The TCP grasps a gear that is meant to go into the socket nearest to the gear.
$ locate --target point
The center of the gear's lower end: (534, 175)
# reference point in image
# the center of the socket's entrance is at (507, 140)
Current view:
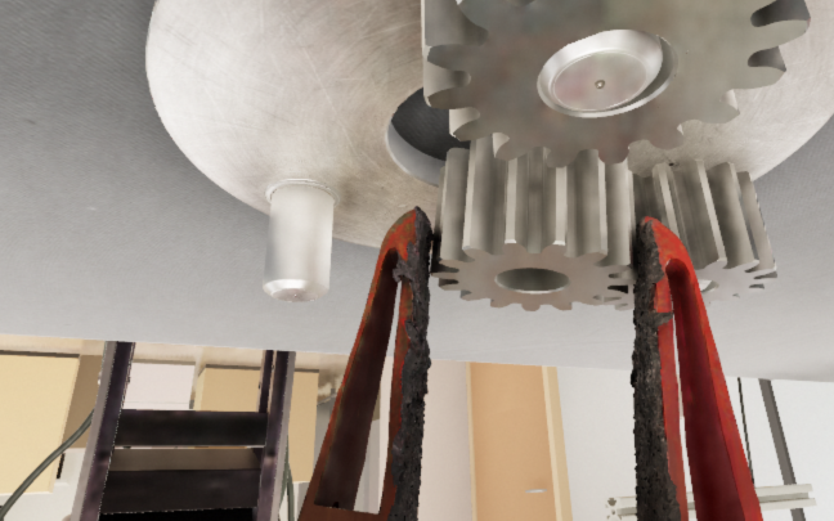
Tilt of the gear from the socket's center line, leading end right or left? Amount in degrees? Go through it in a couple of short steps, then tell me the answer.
Leading end at (534, 175)
20 mm back along its center line: (532, 258)
If it were straight, that would be at (543, 258)
The difference has a component of 10.4 px left
At about 4.76 px/mm, that's 10.4 / 4.76 = 2.2 mm
Its back end leans asin(2.2 / 20) = 6° that way, so its leading end points right
Final answer: Right, 6°
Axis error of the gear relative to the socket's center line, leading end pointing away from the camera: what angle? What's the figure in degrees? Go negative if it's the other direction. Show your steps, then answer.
If it were straight, the gear would be seen about 62° from end-on
It's seen about 61° from end-on
Its back end leans 62 - 61 = 1° toward the camera, so its leading end points away from the camera
Final answer: 1
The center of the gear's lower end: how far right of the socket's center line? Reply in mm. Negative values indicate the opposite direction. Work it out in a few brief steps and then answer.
Leading end at (534, 175), socket at (507, 140)
Gap along the axis ≈ 4.0 mm
Pushed straight in, it lands at (533, 160)
Its miss has a component of 24.0 px right
Scale that way ≈ 4.53 px/mm
Offset = 24.0 / 4.53 = 5.3 mm
Final answer: 5.3
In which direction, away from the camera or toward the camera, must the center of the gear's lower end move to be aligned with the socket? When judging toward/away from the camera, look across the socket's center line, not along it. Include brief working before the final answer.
Leading end at (534, 175), socket at (507, 140)
Gap along the axis ≈ 4.0 mm
Pushed straight in, it lands at (533, 160)
Its miss has a component of 22.1 px away from the camera
Scale that way ≈ 2.3 px/mm
Offset = 22.1 / 2.3 = 9.6 mm
Final answer: Toward
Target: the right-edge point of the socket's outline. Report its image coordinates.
(627, 127)
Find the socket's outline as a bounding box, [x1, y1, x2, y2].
[387, 64, 627, 193]
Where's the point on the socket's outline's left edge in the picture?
(390, 152)
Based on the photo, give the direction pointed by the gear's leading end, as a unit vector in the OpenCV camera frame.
[0.06, -0.90, 0.43]
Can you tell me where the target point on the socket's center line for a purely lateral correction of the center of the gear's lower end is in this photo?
(508, 156)
